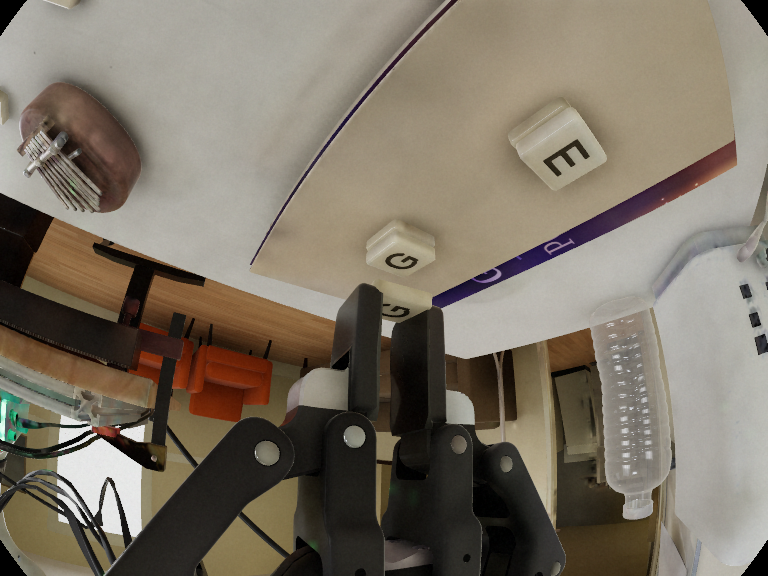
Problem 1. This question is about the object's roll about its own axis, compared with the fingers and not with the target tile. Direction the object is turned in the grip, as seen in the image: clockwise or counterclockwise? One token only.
counterclockwise

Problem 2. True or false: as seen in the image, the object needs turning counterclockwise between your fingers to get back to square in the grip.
False

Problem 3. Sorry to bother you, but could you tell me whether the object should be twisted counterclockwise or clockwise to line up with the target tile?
Clockwise

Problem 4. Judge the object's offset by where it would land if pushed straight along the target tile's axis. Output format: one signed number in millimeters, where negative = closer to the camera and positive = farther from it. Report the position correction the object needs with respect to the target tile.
6.6

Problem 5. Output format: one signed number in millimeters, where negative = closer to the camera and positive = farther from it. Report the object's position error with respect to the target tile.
-6.6

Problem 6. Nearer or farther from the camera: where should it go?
farther

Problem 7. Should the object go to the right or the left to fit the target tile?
It should go to the right.

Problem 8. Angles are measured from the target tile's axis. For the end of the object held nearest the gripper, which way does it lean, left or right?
left

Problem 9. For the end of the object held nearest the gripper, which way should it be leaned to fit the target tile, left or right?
right
